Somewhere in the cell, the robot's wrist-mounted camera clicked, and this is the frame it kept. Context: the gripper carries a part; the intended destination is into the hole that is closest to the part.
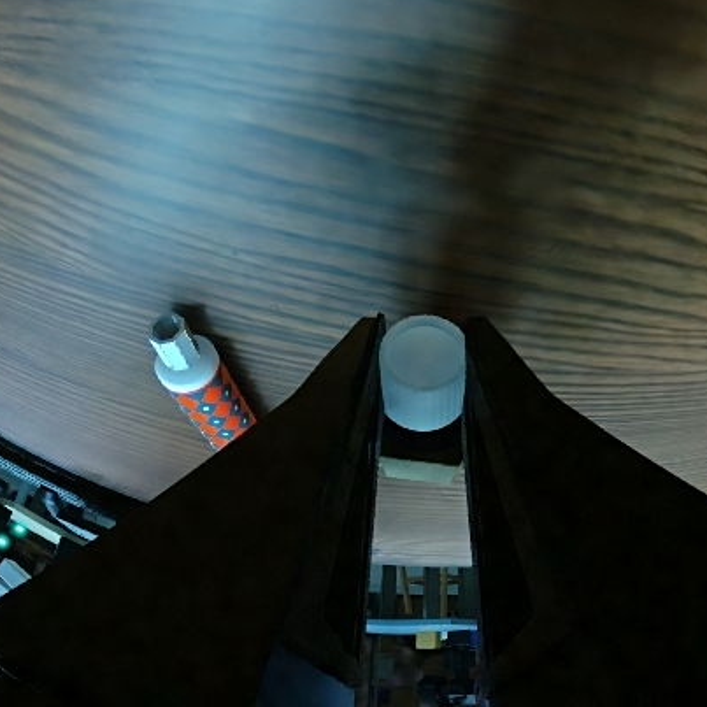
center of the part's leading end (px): (423, 391)
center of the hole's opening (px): (427, 401)
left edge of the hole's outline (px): (383, 398)
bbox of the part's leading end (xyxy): [378, 353, 468, 432]
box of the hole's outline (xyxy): [383, 362, 471, 442]
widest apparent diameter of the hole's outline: 88 px
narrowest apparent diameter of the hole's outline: 80 px
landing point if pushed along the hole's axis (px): (423, 400)
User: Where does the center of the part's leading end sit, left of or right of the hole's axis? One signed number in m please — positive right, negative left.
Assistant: -0.0010
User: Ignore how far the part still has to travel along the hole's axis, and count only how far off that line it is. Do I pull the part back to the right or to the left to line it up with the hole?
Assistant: right
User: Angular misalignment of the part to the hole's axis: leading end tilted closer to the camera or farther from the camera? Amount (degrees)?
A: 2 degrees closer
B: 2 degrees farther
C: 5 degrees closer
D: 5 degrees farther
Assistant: C
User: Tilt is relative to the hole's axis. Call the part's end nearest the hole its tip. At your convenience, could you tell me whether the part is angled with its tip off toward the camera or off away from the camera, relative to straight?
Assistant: Toward
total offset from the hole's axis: 0.0010 m
